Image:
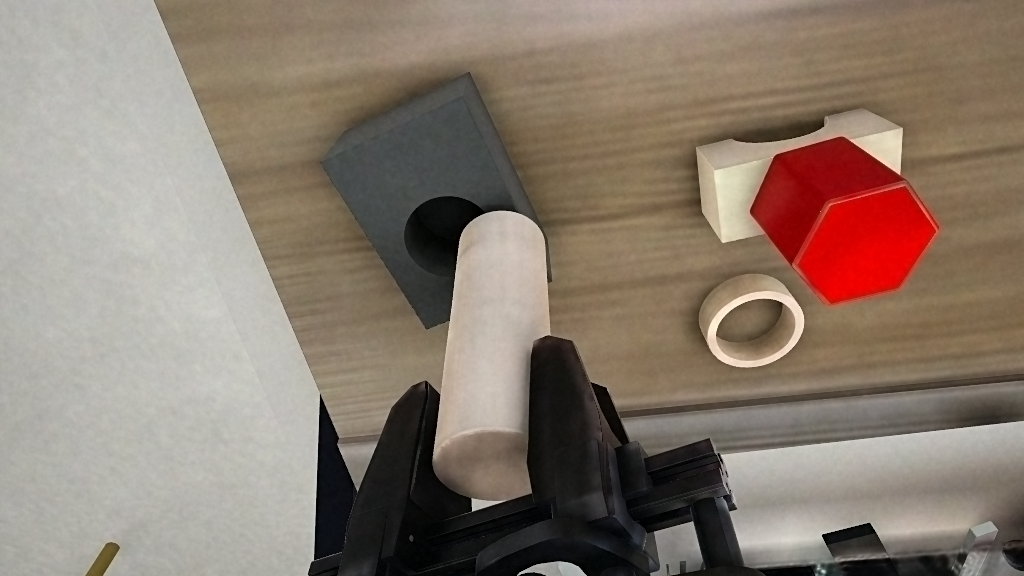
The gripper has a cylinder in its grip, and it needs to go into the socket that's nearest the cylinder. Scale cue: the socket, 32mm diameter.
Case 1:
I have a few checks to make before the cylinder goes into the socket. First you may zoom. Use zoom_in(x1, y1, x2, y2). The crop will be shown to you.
zoom_in(160, 0, 630, 470)
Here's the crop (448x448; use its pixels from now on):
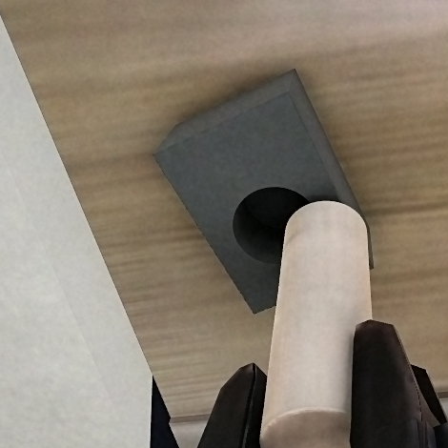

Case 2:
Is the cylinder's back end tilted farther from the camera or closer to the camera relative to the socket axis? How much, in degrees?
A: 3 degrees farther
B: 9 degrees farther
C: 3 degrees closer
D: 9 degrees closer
B

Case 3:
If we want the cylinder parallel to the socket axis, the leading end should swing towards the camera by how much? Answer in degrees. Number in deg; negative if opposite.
-9
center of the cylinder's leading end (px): [326, 233]
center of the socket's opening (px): [276, 227]
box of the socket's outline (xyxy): [232, 187, 319, 264]
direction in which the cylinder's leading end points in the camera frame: [0.02, -0.64, 0.77]
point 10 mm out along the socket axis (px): [273, 240]
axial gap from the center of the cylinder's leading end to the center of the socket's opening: 3.3 mm
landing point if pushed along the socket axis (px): [326, 229]
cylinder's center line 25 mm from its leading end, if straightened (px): [325, 269]
